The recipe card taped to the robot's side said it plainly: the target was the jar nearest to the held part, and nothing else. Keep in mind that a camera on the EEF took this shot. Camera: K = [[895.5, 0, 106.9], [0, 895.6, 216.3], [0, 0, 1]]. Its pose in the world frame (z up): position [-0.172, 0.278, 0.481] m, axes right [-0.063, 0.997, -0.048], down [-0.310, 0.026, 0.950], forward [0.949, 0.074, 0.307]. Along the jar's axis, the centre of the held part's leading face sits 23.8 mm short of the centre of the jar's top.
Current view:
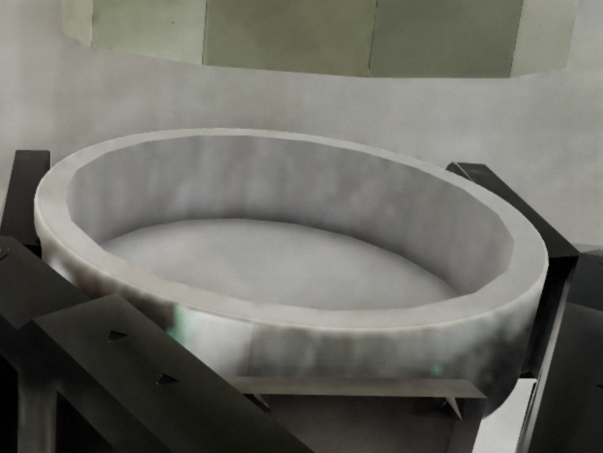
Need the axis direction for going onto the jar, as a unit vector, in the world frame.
[0.00, 0.00, -1.00]
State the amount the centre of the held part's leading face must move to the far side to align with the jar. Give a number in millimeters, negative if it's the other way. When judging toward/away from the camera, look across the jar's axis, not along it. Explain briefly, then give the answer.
Leading end at x=281, y=202, jar at x=300, y=44
Gap along the axis ≈ 23.8 mm
Pushed straight on, it lands at x=299, y=44
Its miss has a component of 0.0 px to the near side
Scale that way ≈ 0.78 px/mm
Offset = 0.0 / 0.78 = 0.0 mm
Answer: 0.0
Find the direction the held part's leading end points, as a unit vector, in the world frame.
[-0.09, 0.00, -1.00]
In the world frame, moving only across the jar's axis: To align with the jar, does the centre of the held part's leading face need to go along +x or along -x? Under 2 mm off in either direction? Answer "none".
none
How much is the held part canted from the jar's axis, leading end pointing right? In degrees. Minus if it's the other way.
1
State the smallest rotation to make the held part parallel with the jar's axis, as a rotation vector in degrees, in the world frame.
[0, -5, 0]
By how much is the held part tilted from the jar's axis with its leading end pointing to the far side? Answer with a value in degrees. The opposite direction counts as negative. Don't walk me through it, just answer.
-5
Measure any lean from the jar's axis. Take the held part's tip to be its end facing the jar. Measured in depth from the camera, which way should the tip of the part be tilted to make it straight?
Away from the camera
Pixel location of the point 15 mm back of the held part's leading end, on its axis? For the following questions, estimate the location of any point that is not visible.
x=269, y=290
